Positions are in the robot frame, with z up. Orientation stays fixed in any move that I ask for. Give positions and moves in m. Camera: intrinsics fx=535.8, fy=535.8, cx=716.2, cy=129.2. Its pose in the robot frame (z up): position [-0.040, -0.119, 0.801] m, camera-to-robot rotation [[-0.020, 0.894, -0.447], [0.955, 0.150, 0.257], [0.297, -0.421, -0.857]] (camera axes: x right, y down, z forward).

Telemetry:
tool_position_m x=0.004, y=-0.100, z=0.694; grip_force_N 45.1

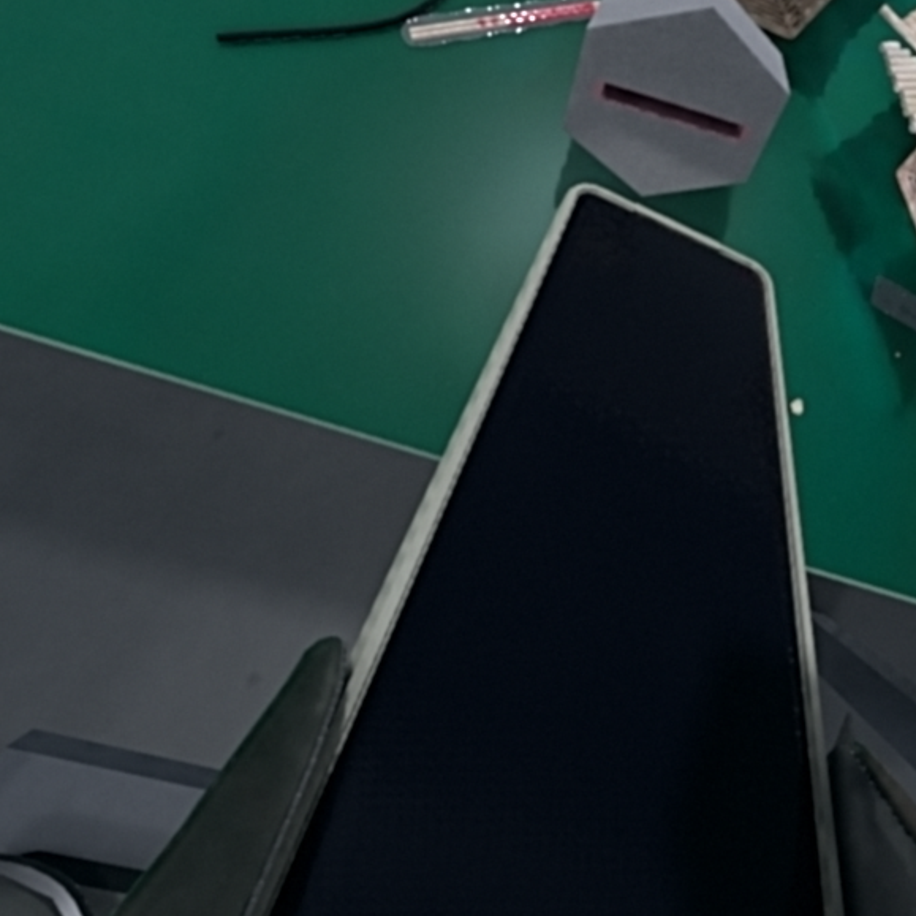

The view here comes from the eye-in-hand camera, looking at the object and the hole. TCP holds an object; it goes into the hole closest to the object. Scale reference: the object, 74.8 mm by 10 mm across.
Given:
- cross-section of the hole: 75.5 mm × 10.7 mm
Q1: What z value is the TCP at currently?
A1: 0.694
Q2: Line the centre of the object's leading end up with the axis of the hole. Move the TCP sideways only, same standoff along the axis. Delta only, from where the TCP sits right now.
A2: x=0.008, y=-0.003, z=-0.015
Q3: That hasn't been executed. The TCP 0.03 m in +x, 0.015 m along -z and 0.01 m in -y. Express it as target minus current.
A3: x=0.030, y=-0.010, z=-0.015
